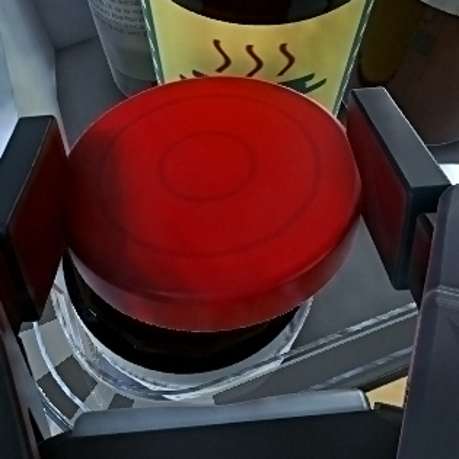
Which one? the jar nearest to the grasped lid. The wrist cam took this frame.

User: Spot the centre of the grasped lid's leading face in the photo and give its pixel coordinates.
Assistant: (211, 199)
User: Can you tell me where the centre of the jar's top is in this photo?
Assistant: (185, 229)
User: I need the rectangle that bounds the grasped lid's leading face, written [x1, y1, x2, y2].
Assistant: [67, 107, 360, 332]
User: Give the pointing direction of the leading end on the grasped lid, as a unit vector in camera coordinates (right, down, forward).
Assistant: [0.08, 0.70, 0.71]
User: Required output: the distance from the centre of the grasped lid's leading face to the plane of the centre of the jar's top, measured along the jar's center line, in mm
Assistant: 13 mm
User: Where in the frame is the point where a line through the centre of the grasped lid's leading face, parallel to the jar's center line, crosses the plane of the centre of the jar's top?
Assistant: (212, 221)
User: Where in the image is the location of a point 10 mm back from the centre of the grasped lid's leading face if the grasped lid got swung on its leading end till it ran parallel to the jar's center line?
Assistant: (210, 180)
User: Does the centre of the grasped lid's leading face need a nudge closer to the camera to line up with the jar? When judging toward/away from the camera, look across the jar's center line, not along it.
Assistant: Yes
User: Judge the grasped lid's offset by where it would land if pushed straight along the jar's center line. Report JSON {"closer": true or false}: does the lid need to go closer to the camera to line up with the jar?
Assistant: {"closer": true}
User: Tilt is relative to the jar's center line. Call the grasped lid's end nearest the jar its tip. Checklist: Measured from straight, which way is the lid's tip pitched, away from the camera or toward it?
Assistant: The tip is pitched 18° toward the camera.
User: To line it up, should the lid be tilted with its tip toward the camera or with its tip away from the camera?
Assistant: Tilt it 18° with its tip away from the camera.
